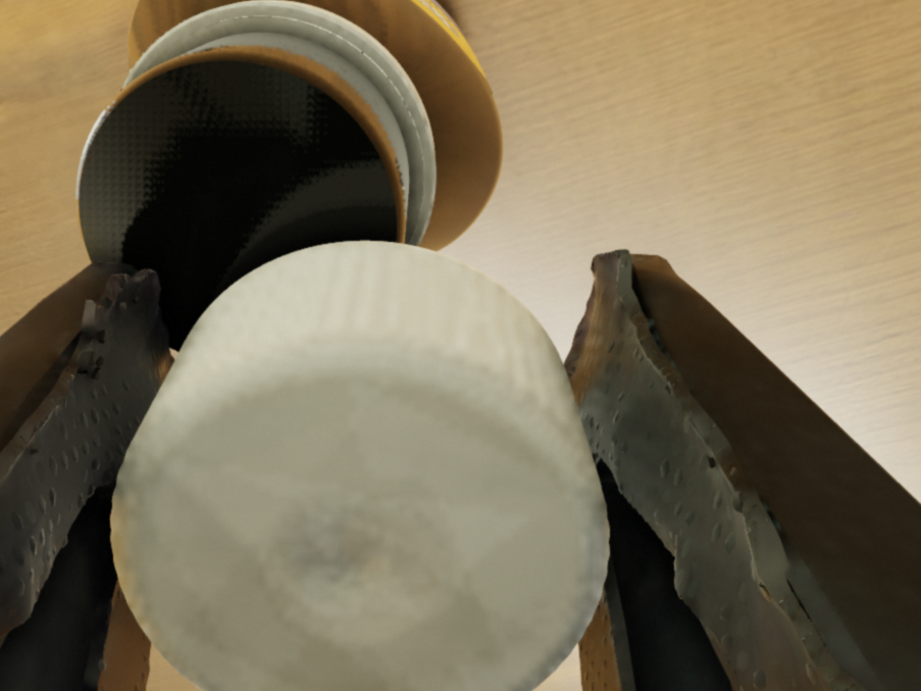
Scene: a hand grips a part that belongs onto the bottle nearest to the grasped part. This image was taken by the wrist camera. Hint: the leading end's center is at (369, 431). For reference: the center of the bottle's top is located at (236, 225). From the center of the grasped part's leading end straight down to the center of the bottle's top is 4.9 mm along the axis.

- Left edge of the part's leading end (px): (173, 371)
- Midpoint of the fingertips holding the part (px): (367, 314)
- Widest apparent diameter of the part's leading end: 406 px
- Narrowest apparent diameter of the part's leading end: 349 px
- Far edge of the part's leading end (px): (311, 582)
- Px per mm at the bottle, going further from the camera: 12.6
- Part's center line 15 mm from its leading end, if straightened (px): (352, 565)
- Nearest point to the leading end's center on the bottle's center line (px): (222, 247)
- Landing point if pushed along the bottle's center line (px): (373, 399)

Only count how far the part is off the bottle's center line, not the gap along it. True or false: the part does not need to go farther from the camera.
True

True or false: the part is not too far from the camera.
False

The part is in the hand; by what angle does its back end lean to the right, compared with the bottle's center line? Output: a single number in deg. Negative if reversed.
1

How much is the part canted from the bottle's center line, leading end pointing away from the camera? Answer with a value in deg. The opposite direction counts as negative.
0

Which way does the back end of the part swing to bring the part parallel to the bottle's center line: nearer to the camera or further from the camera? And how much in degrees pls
0 degrees

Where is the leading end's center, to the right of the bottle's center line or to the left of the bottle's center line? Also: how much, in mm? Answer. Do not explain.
Right, 14 mm

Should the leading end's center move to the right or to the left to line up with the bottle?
Left
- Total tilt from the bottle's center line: 1 degree
